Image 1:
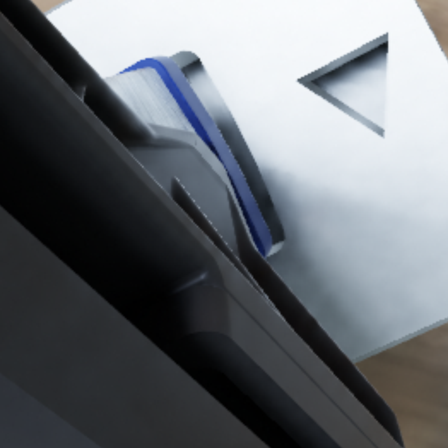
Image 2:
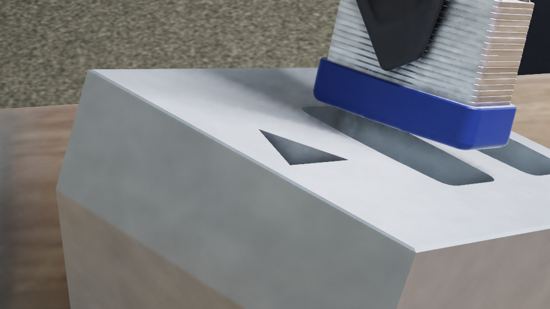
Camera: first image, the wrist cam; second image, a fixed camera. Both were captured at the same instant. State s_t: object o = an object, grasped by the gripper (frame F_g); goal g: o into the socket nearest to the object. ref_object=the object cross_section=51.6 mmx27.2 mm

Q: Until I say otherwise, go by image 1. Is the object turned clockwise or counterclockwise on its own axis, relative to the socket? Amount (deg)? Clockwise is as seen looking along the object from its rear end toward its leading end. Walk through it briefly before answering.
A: Across its leading end, its midline runs from (126, 74) to (233, 269)
Matched to the socket, that would run from (128, 73) to (232, 270)
So it's rolled about 1° counterclockwise
Answer: counterclockwise, 1°
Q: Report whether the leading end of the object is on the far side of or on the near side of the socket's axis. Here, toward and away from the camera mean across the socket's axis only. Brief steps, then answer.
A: Image 1: leading end at (180, 171), socket at (194, 166)
Image 2: leading end at (407, 123), socket at (396, 143)
Let g be the gap along the axis, d the offset away from image 1's camera, and s the offset downward in image 1
s ≈ 0.1 mm
In image 1 it looks 3.5 mm out along the axis: 0.32 g + 0.95 d = 3.5
In image 2 it looks 6.0 mm out along the axis: 0.97 g + 0.19 d + 0.16 s = 6.0
Solving: g = 5.8 mm, d = 1.7 mm
Answer: far side
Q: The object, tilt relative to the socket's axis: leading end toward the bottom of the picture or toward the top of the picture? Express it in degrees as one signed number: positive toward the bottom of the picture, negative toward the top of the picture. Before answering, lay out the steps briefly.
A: Leading end at (180, 171)
10 mm back along its center line: (167, 181)
If it were straight, that would be at (165, 176)
The difference has a component of 5.3 px toward the bottom of the picture
At about 4.6 px/mm, that's 5.3 / 4.6 = 1.2 mm
Its rear end leans asin(1.2 / 10) = 7° that way, so its leading end points toward the top of the picture
Answer: -7
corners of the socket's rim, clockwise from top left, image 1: (99, 95), (196, 41), (295, 242), (192, 293)
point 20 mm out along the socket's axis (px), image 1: (165, 175)
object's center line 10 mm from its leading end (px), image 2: (415, 87)
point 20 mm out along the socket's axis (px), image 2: (420, 74)
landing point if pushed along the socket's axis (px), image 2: (400, 143)
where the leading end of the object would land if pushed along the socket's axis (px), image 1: (188, 169)
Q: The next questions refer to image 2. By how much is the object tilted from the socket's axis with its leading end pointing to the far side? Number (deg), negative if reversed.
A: -4
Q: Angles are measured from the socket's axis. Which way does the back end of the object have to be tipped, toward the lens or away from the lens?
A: Toward the lens
